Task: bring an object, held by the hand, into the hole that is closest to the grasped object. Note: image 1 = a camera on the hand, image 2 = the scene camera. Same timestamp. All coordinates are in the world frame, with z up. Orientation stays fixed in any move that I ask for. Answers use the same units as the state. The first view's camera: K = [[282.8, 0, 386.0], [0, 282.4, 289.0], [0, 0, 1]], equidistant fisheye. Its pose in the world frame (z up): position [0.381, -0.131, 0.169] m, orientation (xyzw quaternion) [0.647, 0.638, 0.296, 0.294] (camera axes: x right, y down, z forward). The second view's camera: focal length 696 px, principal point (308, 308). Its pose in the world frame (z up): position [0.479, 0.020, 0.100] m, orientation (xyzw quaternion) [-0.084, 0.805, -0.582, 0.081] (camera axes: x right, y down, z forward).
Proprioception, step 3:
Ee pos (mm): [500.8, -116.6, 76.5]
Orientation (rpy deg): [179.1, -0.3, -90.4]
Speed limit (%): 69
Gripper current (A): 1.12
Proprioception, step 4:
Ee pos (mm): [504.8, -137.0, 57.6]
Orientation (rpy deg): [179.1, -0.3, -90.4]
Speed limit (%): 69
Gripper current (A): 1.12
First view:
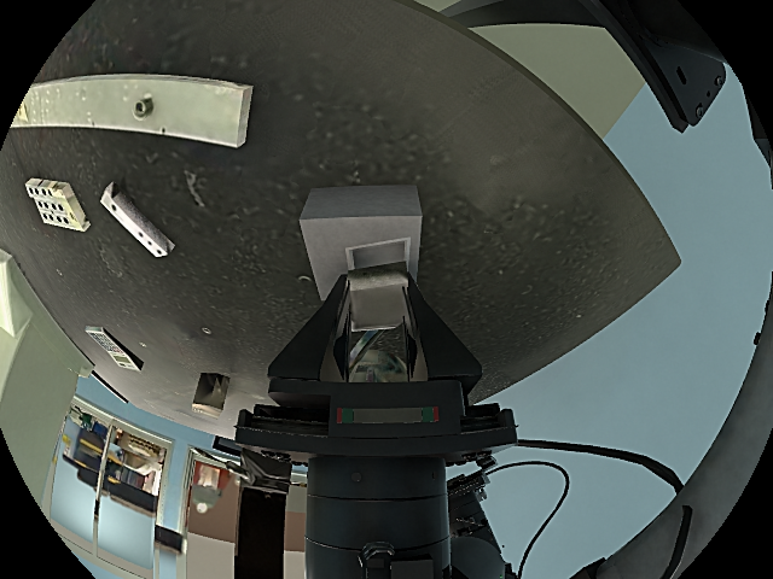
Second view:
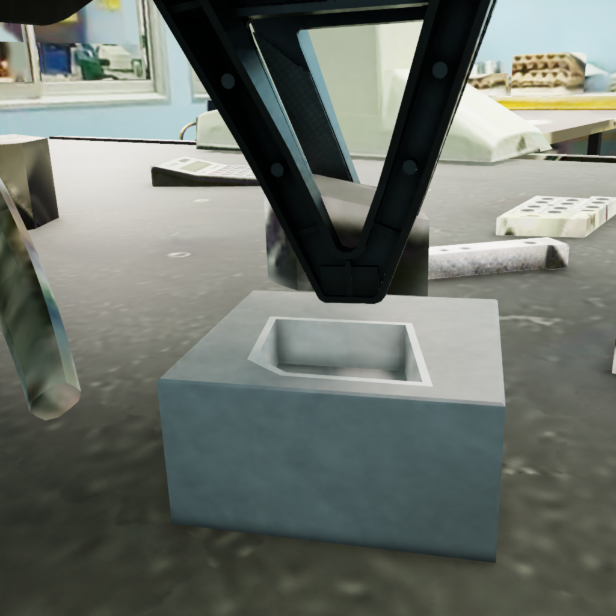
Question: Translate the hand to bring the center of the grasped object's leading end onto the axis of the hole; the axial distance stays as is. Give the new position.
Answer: [507.0, -136.8, 57.6]
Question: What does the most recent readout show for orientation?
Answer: [179.1, -0.3, -90.4]
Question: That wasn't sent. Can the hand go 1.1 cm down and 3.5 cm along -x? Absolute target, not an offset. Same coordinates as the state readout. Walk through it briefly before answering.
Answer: Now at [504.8, -137.0, 57.6]
Move by [-35.0, 0.0, -11.0]
x: 504.8 - 35.0 = 469.8
y: -137.0 + 0.0 = -137.0
z: 57.6 - 11.0 = 46.6
=> [469.8, -137.0, 46.6]
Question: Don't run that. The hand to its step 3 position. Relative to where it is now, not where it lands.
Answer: [-4.0, 20.4, 18.9]
